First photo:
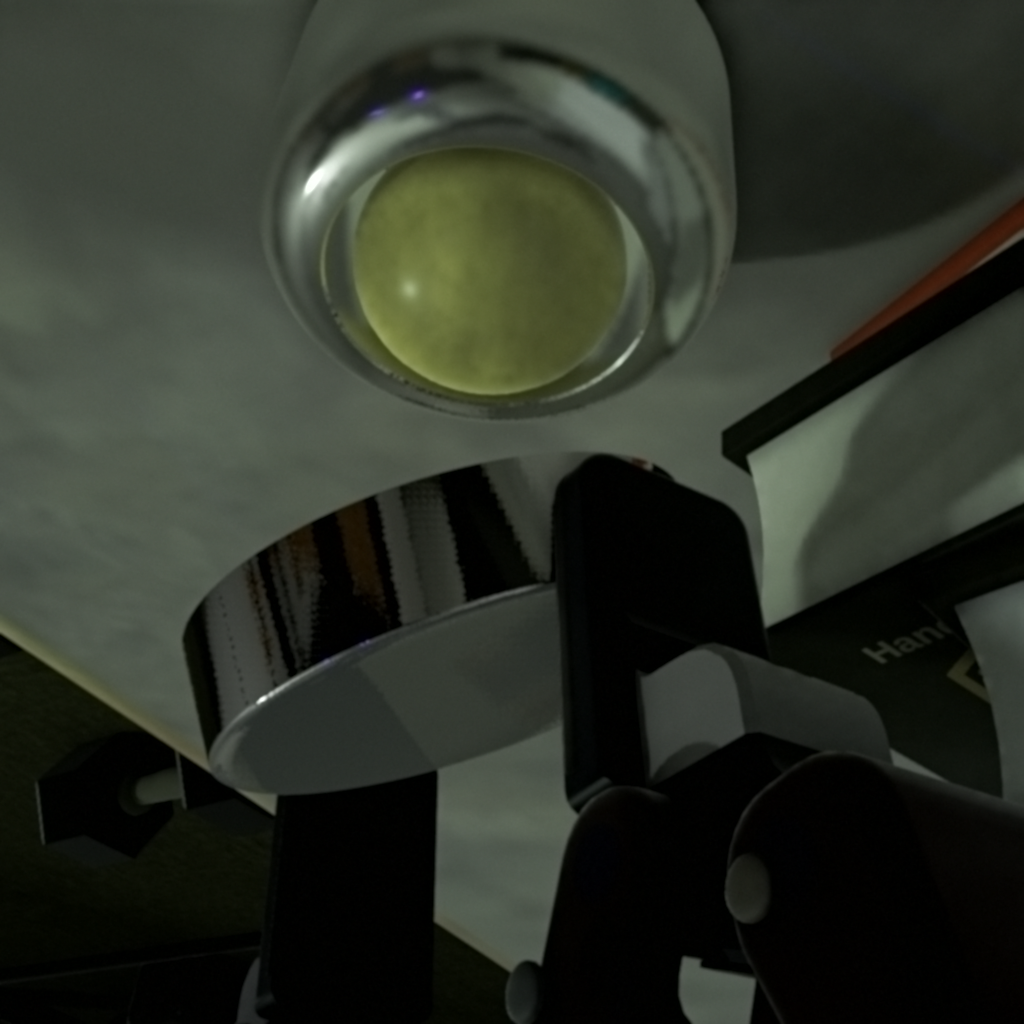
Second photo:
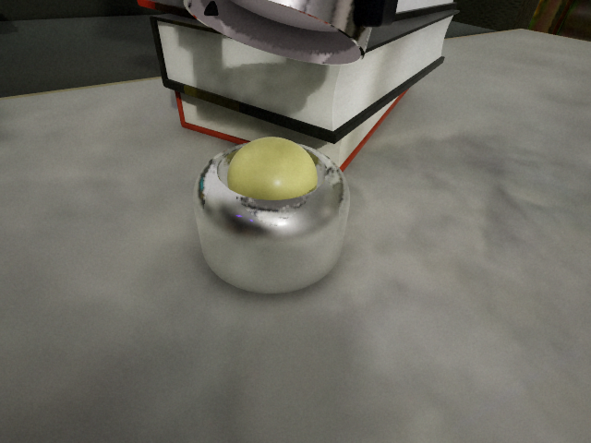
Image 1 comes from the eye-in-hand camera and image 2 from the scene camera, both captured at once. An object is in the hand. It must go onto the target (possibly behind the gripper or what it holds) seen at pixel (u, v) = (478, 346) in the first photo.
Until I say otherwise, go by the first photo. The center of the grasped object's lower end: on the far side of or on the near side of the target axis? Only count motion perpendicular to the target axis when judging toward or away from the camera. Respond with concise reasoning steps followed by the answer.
The first photo: leading end at (442, 587), target at (478, 346)
The second photo: leading end at (276, 35), target at (272, 143)
Let g be the gap along the axis, d the offset away from the first photo's camera, and s the offset to the right in the first photo
s ≈ -0.2 mm
In the first photo it looks 29.9 mm out along the axis: 0.69 g + 0.72 d = 29.9
In the second photo it looks 1.6 mm across the axis (right is positive): 1.0 d + 0.08 s = 1.6
Solving: g = 41.6 mm, d = 1.6 mm
So: far side
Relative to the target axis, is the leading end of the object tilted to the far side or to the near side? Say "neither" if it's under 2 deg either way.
near side
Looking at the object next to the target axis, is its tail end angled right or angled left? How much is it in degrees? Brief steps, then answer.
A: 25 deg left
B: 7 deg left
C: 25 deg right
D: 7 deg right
Leading end at (442, 587)
10 mm back along its center line: (466, 662)
If it were straight, that would be at (432, 657)
The difference has a component of 34.9 px right
At about 8.38 px/mm, that's 34.9 / 8.38 = 4.2 mm
Its tail end leans asin(4.2 / 10) = 25° that way, so its leading end points left
So: C
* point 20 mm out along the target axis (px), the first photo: (463, 449)
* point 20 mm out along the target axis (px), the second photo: (272, 96)
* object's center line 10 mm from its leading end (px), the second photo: (283, 4)
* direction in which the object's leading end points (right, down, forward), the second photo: [-0.24, 0.94, 0.26]
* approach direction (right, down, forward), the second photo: [-0.04, 0.76, 0.65]
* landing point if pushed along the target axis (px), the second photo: (276, 143)
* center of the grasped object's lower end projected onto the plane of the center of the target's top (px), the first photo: (475, 354)
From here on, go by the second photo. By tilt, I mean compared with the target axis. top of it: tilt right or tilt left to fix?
left
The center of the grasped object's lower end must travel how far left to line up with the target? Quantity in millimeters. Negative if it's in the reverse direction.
1.6
